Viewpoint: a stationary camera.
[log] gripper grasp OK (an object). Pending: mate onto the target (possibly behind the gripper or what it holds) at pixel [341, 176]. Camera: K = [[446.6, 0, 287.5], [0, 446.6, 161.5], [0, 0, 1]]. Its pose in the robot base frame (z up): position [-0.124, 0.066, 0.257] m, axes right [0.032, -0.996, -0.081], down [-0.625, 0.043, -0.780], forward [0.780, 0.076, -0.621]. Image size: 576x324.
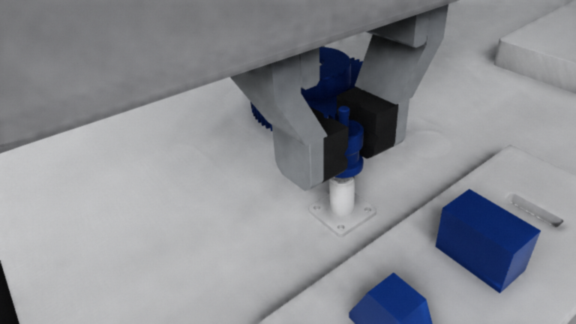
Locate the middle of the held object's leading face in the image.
x=342, y=166

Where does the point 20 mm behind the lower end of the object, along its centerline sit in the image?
x=343, y=113

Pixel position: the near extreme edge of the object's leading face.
x=342, y=179

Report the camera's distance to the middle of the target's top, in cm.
14.7 cm

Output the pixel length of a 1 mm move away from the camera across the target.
2.0

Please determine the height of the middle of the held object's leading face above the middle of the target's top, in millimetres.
2 mm

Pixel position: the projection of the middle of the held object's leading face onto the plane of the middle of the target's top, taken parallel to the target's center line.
x=342, y=171

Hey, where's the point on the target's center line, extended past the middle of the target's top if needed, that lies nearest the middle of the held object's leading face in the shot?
x=341, y=171

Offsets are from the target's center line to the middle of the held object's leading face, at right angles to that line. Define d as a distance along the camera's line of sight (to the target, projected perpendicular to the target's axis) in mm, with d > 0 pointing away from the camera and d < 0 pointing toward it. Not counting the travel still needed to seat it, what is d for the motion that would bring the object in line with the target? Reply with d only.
-3

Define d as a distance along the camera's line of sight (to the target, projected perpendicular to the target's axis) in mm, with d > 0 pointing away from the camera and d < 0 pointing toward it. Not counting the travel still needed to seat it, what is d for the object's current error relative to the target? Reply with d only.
3

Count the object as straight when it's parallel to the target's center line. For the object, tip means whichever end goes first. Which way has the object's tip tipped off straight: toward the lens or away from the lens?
Toward the lens, by 3°.

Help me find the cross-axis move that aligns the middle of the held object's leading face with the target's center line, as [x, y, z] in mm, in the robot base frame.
[-2.5, 0.2, 0.0]

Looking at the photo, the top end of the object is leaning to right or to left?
right

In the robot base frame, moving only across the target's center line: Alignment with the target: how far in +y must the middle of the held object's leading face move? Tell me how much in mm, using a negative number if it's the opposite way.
0

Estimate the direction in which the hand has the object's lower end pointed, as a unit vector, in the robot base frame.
[-0.05, 0.03, -1.00]

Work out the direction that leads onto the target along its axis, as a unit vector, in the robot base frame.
[0.00, 0.00, -1.00]
